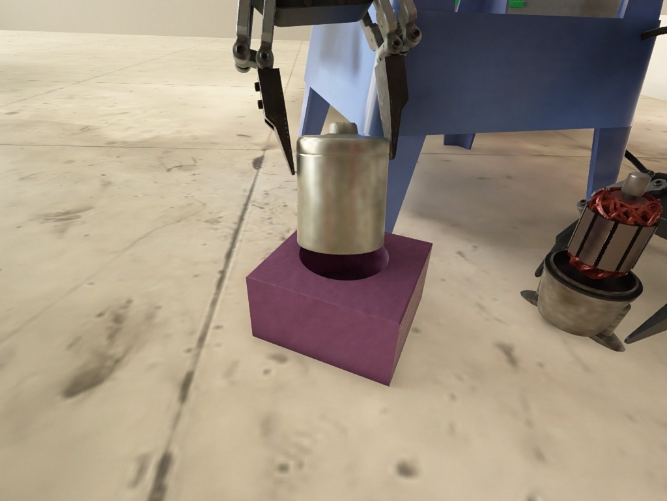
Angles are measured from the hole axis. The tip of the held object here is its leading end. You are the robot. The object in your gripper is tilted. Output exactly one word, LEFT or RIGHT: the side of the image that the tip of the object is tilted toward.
RIGHT

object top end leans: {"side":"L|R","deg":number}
{"side":"L","deg":2}

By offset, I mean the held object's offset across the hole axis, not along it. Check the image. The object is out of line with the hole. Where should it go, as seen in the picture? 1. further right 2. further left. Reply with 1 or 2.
1

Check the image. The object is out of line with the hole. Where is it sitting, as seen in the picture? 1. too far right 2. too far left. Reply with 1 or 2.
2

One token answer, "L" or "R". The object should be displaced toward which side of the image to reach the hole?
R

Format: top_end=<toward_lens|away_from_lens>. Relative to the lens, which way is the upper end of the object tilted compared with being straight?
top_end=away_from_lens

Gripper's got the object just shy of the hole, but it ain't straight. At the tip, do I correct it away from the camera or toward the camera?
Away

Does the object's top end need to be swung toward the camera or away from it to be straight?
The top end needs to be swung toward the camera.
